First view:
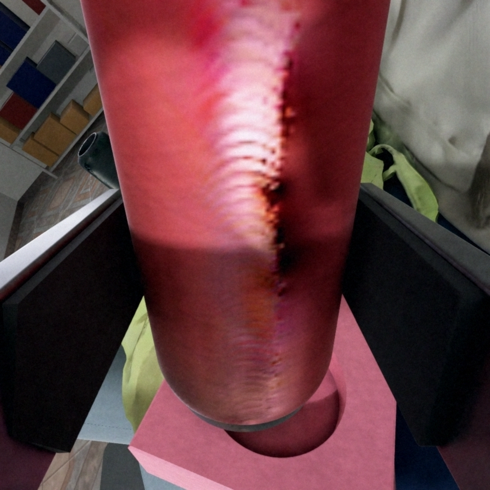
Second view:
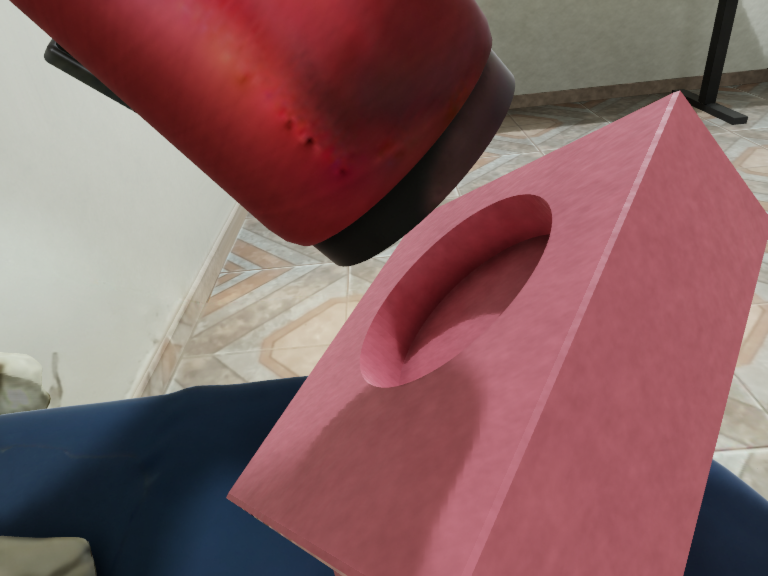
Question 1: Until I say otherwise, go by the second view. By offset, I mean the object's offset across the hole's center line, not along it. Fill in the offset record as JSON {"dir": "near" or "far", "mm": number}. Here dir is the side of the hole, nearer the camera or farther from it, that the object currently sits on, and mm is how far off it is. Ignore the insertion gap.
{"dir": "near", "mm": 5.0}

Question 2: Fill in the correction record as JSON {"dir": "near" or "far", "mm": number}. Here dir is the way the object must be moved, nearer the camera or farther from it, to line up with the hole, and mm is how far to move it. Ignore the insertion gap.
{"dir": "far", "mm": 5.0}

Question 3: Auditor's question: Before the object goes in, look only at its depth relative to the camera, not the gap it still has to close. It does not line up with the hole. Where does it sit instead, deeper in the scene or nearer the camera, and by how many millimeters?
Nearer the camera, 5.0 mm

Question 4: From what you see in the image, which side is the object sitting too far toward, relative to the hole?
The right

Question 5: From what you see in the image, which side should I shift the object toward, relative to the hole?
The left

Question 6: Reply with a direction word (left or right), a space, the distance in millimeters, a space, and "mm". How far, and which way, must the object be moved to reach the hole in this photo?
left 12.9 mm

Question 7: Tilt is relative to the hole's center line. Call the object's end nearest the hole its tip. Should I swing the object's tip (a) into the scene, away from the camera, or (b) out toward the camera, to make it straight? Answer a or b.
b

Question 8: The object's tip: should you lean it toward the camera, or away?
toward

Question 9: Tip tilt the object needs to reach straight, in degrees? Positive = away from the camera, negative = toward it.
-5°

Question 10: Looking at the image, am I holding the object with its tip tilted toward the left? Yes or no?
No

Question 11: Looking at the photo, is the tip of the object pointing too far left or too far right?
It's pointing too far right.

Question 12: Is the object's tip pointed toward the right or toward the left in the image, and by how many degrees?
Toward the right, 2°
